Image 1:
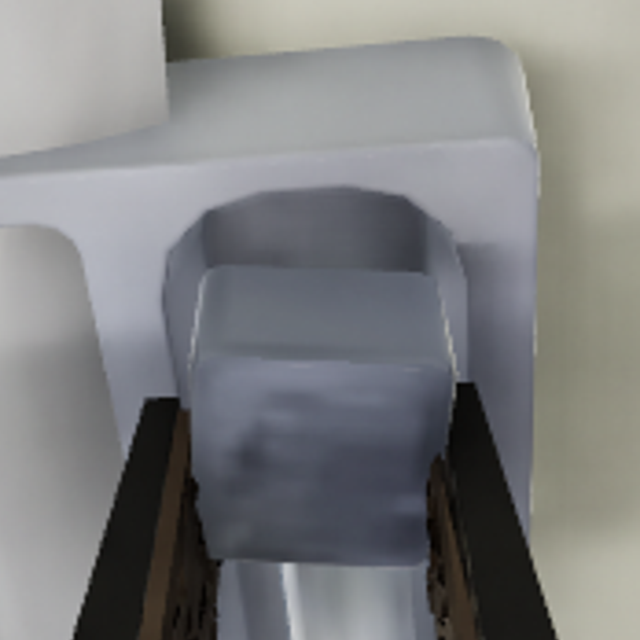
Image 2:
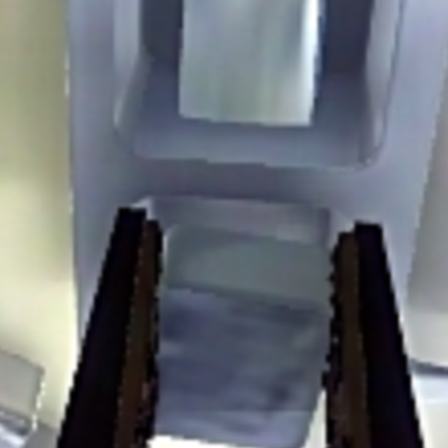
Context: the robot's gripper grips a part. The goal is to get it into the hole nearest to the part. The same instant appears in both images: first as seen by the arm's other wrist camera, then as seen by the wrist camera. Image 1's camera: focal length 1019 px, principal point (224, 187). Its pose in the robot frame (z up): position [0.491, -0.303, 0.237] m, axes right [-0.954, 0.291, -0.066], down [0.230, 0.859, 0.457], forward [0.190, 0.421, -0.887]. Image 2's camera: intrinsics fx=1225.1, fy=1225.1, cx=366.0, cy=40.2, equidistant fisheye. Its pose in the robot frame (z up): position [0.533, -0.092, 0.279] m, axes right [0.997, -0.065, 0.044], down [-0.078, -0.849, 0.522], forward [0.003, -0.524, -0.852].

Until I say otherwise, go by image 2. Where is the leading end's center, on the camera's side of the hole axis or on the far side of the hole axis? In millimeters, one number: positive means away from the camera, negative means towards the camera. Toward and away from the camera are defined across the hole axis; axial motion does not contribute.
-0.1
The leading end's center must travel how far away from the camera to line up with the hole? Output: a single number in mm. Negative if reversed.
0.1
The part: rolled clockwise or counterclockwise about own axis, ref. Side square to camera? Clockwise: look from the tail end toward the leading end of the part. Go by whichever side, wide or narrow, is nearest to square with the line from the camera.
Clockwise
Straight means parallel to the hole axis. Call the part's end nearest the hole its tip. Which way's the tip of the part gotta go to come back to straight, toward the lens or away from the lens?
Toward
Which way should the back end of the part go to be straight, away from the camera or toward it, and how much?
Away from the camera, 4 degrees.
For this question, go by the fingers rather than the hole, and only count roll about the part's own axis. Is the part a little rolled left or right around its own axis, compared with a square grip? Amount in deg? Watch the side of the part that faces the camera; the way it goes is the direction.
7° right
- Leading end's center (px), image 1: (314, 366)
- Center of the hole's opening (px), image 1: (317, 343)
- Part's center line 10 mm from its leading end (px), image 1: (315, 424)
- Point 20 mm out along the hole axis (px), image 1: (320, 452)
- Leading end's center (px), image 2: (238, 305)
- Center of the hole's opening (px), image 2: (236, 287)
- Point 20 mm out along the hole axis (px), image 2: (231, 375)
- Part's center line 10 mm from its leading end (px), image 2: (236, 346)
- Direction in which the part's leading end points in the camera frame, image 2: [-0.05, -0.47, 0.88]
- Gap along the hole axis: 4.5 mm
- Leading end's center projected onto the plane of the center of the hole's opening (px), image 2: (239, 286)
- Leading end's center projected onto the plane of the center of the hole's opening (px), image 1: (313, 344)
